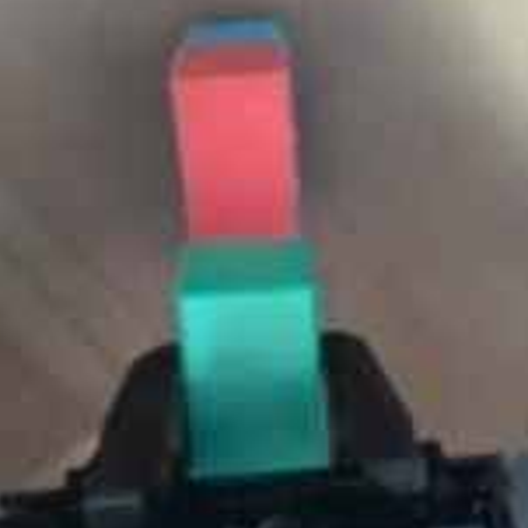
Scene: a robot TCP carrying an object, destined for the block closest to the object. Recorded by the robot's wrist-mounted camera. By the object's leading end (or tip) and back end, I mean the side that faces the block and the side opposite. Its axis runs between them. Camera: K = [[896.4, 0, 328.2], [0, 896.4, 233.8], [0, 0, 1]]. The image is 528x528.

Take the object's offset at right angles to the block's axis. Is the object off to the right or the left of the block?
It's off to the right.
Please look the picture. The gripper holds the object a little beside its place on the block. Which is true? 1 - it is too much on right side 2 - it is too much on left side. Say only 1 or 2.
1
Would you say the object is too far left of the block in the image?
No
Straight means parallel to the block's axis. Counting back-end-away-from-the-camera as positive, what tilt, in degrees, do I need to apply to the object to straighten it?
4.7 degrees
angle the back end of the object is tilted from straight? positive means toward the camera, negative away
+4.7°
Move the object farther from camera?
No
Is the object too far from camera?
Yes
